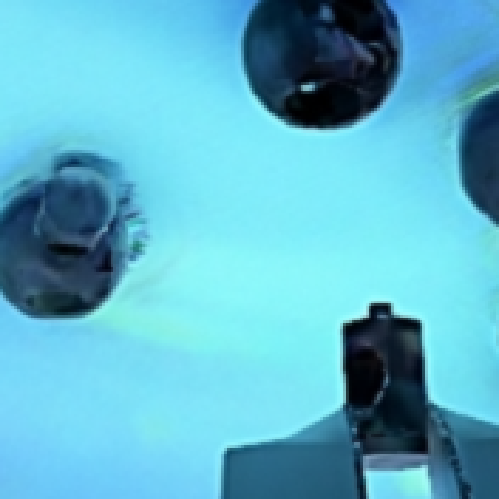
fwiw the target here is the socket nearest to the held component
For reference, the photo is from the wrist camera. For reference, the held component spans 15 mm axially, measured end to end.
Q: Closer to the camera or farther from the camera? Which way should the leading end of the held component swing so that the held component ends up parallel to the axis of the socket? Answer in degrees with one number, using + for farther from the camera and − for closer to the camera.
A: 11.8
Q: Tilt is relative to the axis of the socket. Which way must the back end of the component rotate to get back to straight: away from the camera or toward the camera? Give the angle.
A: Toward the camera, 11.8°
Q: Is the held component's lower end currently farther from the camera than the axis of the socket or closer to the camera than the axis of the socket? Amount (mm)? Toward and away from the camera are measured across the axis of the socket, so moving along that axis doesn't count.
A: closer, 3.7 mm
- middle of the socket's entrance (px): [324, 104]
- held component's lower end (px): [380, 305]
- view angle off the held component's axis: 76.0°
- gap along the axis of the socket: 25.9 mm
